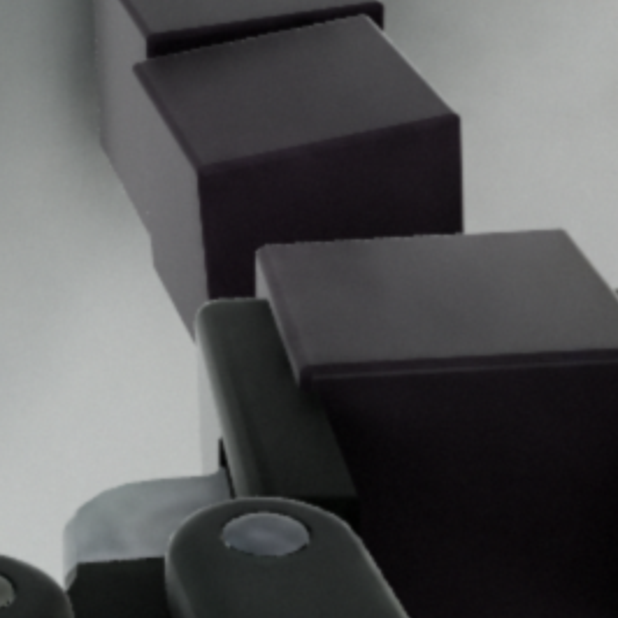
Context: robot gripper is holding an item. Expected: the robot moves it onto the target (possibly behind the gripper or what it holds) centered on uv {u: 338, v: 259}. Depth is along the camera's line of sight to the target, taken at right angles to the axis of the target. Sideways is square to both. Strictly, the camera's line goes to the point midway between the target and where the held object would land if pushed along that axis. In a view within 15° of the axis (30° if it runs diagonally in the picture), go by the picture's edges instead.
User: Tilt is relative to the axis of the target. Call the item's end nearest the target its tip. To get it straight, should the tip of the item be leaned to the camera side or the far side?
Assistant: Lean it 13° to the camera side.
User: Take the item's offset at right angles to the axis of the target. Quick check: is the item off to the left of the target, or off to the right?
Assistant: It's off to the left.
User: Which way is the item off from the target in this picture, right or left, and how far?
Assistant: Left, 1 mm
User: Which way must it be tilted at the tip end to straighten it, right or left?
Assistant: left
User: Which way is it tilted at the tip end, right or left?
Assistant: right
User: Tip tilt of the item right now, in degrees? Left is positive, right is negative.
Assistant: -4°
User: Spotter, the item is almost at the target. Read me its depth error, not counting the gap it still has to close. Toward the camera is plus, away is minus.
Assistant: +4 mm
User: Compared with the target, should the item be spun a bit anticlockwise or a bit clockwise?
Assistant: anticlockwise
